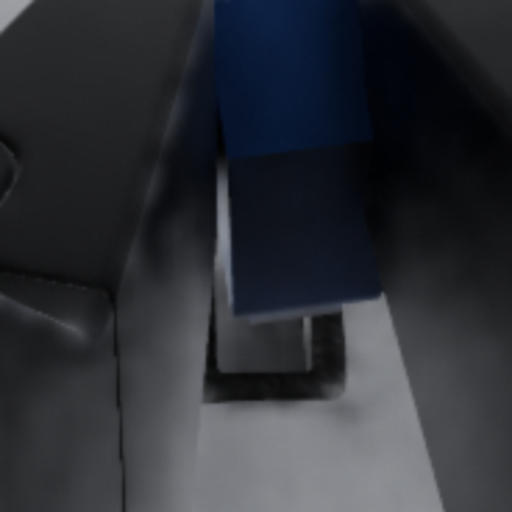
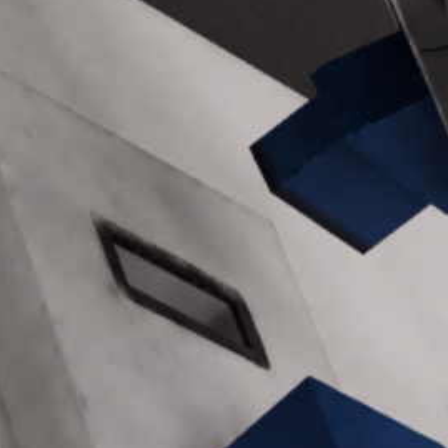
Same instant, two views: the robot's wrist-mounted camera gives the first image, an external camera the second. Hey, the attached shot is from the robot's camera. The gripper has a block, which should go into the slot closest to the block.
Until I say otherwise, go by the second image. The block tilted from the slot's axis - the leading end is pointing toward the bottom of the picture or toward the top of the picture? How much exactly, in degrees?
Up, 4.6 degrees
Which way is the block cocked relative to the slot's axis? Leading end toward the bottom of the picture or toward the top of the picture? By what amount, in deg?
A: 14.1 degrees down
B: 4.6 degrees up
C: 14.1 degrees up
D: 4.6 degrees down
B
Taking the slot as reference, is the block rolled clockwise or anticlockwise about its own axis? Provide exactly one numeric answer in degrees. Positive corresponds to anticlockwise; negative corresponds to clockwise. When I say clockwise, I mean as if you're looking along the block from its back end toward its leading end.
+6.8
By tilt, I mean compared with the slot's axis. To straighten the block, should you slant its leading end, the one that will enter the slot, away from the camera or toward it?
away
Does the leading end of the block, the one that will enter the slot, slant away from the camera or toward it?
toward
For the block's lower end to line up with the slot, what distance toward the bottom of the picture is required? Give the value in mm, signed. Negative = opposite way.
-2
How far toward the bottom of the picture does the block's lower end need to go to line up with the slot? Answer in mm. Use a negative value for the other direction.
-2
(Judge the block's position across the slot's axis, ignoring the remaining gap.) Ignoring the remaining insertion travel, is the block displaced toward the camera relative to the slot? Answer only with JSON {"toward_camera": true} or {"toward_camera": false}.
{"toward_camera": false}
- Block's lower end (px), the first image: [273, 189]
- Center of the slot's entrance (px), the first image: [261, 246]
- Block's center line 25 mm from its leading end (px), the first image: [291, 76]
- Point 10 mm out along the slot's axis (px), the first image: [267, 231]
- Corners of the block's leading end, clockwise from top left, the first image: [209, 74], [297, 62], [341, 312], [247, 325]
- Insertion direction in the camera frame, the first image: [0.01, 0.31, 0.95]
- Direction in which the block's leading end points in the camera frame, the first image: [0.02, 0.43, 0.90]
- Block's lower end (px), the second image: [306, 201]
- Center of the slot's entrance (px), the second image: [182, 292]
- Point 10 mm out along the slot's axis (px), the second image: [247, 233]
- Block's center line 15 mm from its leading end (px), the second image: [418, 116]
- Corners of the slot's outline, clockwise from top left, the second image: [109, 234], [234, 300], [253, 350], [128, 285]
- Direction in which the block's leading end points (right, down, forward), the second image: [-0.76, 0.59, 0.29]
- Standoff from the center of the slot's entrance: 17 mm
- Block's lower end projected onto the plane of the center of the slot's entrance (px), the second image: [196, 301]
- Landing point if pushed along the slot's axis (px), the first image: [262, 220]
